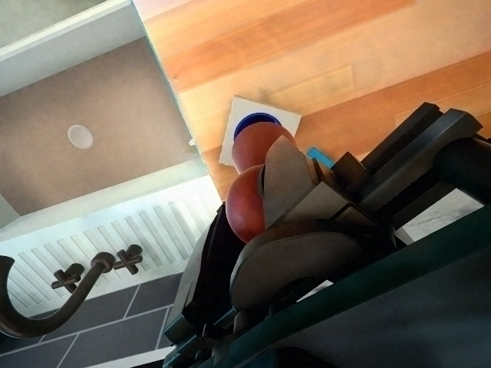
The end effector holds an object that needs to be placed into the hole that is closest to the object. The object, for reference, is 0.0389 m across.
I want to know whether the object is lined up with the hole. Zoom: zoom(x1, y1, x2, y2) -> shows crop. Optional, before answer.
zoom(220, 60, 350, 190)
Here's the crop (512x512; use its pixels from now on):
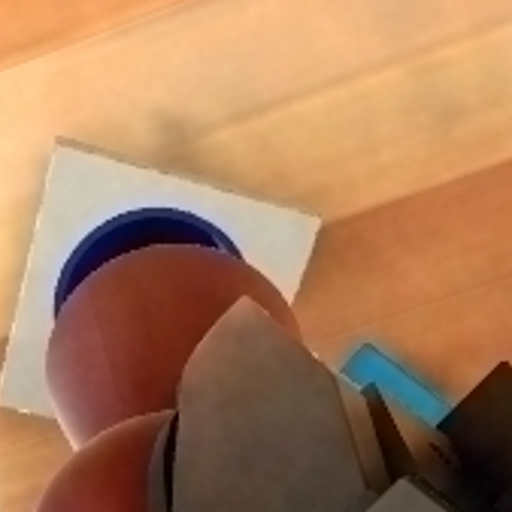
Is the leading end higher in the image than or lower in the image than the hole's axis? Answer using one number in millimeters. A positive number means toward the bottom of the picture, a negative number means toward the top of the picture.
-7
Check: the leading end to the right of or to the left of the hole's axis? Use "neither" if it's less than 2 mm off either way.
Left
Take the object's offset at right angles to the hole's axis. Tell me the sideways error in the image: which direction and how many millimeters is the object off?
Left, 4 mm
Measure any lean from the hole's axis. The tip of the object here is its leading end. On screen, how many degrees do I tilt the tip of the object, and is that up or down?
4.4°, down
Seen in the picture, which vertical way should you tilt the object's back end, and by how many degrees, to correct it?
Up, 4.4°
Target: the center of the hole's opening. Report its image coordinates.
(154, 311)
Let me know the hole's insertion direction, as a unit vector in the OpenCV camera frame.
[-0.04, -0.41, 0.91]
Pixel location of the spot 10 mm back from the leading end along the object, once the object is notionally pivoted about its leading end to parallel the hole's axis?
(182, 390)
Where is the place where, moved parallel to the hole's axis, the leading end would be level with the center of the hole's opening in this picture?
(138, 282)
